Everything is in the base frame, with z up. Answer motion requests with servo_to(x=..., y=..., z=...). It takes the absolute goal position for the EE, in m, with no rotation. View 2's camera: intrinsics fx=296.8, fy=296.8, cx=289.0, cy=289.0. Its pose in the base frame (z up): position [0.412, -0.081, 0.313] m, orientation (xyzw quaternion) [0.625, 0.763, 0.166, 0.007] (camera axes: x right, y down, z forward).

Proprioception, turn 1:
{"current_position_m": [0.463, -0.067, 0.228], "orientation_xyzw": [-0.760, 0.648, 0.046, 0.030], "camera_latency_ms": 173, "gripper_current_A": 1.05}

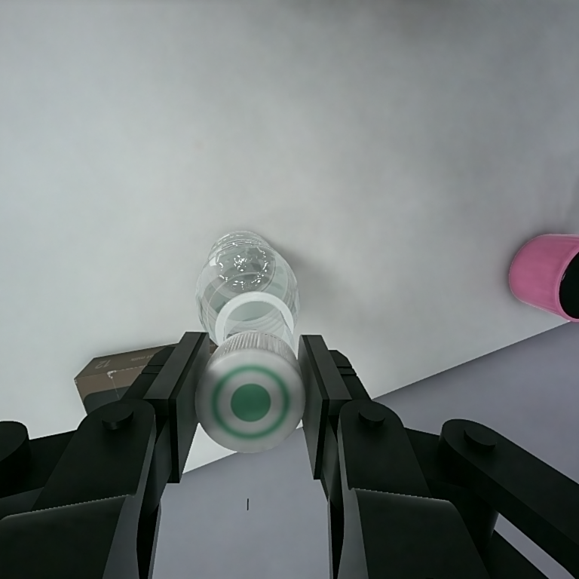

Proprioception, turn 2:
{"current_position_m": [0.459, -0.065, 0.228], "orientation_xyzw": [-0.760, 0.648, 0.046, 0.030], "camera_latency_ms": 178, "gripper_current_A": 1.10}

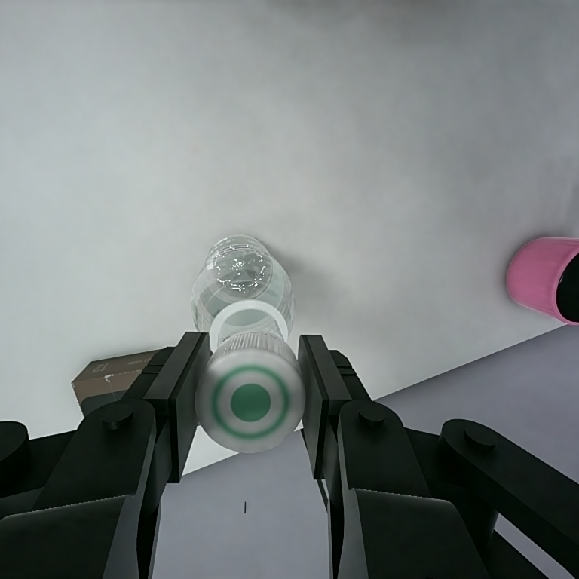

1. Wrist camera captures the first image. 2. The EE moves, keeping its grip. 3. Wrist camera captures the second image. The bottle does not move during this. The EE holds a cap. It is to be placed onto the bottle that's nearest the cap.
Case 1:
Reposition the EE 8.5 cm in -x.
servo_to(x=0.374, y=-0.065, z=0.228)

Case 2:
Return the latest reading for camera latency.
178 ms

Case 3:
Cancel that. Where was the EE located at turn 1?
[0.463, -0.067, 0.228]

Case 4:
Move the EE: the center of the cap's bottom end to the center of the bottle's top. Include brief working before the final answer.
Now at [0.459, -0.065, 0.228]
Move by [-0.002, 0.000, -0.007]
x: 0.459 - 0.002 = 0.457
y: -0.065 + 0.000 = -0.065
z: 0.228 - 0.007 = 0.221
Answer: servo_to(x=0.457, y=-0.065, z=0.221)
